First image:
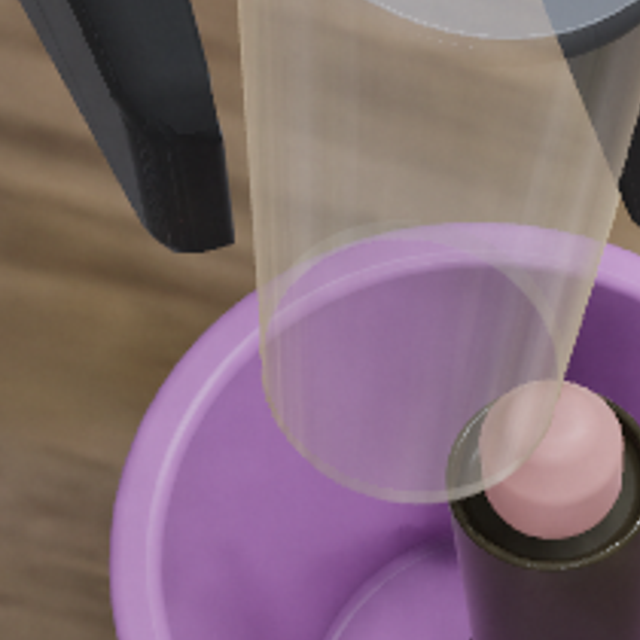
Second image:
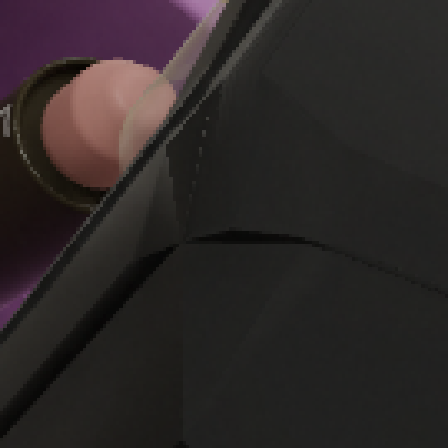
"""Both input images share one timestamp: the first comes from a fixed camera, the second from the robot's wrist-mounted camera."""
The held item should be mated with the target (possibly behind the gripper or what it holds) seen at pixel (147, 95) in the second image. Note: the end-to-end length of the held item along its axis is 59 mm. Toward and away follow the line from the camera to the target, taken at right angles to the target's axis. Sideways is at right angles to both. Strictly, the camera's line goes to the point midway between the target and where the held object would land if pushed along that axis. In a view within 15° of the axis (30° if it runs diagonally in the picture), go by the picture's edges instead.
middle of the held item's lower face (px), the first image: [413, 370]
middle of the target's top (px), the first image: [550, 417]
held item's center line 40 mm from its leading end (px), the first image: [440, 78]
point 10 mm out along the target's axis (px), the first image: [545, 350]
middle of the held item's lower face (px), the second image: [227, 174]
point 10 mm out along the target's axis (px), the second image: [204, 52]
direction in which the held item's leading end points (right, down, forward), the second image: [-0.51, 0.54, 0.67]
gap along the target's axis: 1.7 mm
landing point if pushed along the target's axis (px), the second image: [218, 180]
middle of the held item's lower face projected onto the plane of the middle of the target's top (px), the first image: [416, 382]
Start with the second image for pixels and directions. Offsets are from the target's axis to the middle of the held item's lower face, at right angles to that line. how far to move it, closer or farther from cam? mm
closer, 0.9 mm
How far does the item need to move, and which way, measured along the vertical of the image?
9.5 mm toward the top
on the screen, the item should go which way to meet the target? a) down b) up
b
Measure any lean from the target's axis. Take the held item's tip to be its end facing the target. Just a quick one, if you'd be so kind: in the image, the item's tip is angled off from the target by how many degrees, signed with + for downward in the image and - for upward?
+9°
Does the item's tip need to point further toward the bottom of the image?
No
